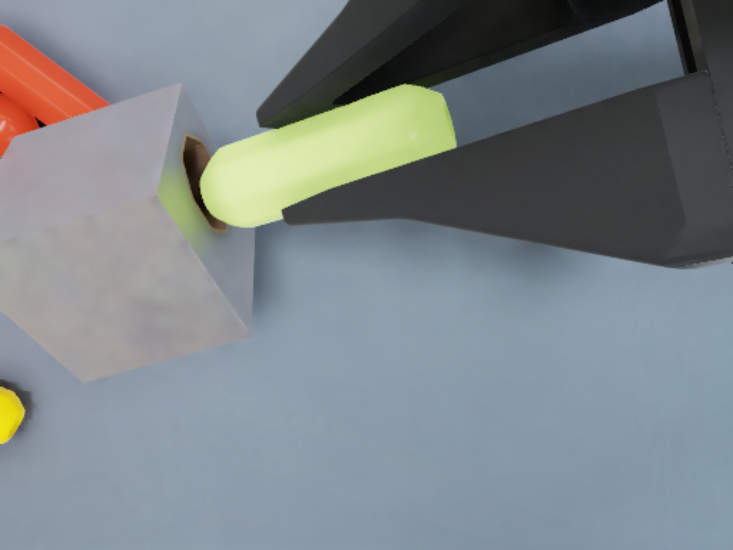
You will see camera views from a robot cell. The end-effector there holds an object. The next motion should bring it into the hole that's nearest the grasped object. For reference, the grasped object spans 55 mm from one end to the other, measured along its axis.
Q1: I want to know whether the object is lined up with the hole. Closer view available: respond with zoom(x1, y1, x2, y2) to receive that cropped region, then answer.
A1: zoom(120, 20, 470, 370)
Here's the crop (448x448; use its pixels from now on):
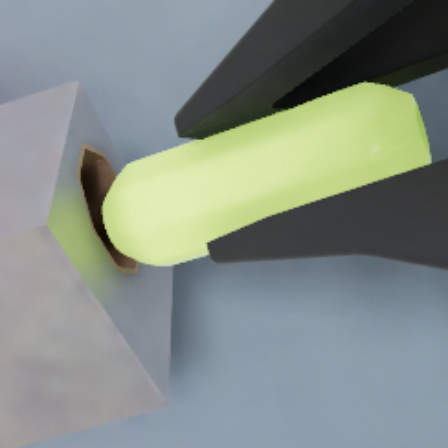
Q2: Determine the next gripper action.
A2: Tilt the object's back end 10 deg further from the camera, pivoting on its leading end. Shift the object 3.0 mm toward the top of the picture and 2.2 mm further from the camera. Then push it straight in.
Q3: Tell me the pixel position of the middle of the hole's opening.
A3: (111, 210)
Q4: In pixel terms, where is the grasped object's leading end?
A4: (120, 225)
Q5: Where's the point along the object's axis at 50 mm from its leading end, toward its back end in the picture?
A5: (393, 138)
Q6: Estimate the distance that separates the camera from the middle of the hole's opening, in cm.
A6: 14.1 cm
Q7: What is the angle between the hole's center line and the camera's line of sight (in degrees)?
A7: 71 deg
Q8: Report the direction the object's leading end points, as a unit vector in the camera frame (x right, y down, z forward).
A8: [-0.93, 0.23, 0.29]
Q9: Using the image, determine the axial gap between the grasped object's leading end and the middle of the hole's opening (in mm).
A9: 1.4 mm
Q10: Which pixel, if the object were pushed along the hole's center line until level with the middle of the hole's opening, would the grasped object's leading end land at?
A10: (112, 227)
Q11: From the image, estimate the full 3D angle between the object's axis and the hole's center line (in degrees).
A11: 10 deg
